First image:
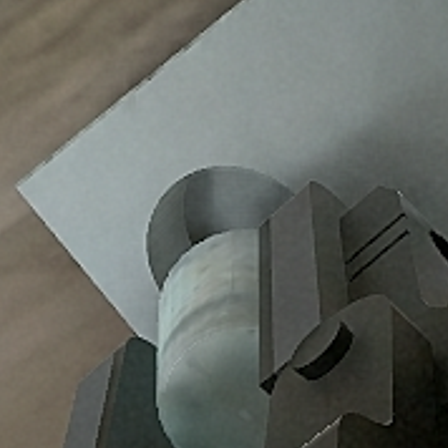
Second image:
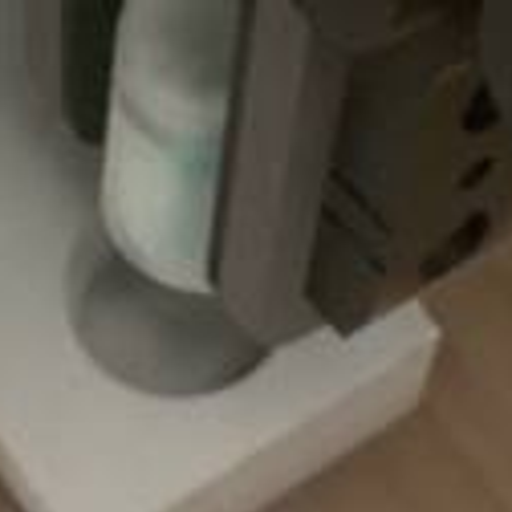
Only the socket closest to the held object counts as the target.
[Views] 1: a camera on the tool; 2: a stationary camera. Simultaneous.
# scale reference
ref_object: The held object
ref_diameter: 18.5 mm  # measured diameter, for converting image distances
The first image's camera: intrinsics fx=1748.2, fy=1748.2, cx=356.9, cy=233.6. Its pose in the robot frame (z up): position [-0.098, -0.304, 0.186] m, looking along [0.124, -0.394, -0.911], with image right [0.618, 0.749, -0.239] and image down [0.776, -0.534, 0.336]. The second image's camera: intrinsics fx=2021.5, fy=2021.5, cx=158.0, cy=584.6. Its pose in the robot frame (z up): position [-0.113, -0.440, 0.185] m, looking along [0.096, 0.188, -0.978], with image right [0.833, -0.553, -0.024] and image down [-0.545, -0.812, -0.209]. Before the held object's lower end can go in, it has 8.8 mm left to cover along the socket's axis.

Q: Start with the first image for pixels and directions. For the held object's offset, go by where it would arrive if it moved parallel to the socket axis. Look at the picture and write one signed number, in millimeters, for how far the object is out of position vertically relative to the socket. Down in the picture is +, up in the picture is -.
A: +3 mm
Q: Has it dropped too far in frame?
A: Yes
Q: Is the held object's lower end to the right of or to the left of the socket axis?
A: right
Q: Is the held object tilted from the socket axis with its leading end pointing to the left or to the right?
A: left
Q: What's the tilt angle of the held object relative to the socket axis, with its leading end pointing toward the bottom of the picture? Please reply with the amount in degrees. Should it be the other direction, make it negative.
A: -1
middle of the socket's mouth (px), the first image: (235, 255)
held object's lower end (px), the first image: (250, 314)
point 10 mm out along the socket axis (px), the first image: (204, 289)
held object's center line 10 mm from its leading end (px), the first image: (248, 356)
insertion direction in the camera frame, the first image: [0.24, -0.34, 0.91]
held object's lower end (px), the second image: (215, 201)
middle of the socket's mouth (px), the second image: (178, 287)
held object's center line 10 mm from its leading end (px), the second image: (221, 118)
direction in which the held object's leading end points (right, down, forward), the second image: [-0.02, 0.47, 0.88]
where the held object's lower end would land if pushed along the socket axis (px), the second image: (215, 241)
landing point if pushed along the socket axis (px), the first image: (275, 282)
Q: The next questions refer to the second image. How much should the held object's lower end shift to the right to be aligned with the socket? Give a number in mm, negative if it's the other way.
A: -3
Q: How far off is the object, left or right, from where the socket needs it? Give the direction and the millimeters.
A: 3 mm right
